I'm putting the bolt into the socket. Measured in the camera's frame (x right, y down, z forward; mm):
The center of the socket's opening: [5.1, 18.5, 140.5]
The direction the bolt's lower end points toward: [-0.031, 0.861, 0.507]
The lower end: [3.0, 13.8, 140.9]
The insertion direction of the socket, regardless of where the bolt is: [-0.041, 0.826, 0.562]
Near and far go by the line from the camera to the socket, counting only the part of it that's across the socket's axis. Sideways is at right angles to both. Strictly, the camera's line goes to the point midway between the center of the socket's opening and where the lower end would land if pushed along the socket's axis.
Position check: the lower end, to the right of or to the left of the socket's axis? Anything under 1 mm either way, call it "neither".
Left

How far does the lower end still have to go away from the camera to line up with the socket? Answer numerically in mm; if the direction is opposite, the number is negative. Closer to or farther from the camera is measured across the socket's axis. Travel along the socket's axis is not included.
-2.7

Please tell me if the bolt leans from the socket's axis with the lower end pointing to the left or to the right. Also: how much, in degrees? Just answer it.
1° right

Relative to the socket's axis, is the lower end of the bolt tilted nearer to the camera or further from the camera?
Nearer
